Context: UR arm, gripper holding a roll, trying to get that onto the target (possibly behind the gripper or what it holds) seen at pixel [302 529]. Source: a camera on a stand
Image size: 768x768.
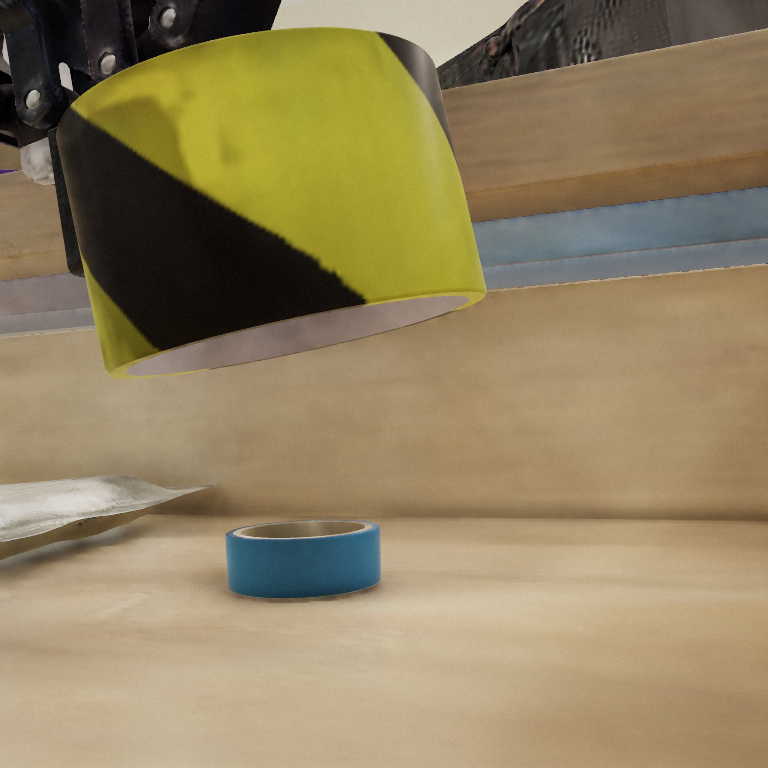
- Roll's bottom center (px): [300, 338]
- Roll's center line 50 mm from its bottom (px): [254, 124]
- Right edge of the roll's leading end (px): [483, 299]
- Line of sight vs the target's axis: 83.0°
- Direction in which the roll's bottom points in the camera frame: [0.22, 0.98, -0.02]
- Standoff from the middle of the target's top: 43.0 mm
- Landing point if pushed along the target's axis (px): [307, 528]
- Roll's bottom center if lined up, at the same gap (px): [295, 337]
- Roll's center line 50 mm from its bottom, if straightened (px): [292, 120]
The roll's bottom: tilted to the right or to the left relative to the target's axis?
Right
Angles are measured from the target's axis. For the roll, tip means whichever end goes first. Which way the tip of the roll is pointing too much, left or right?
It points too much to the right.
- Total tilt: 10.2°
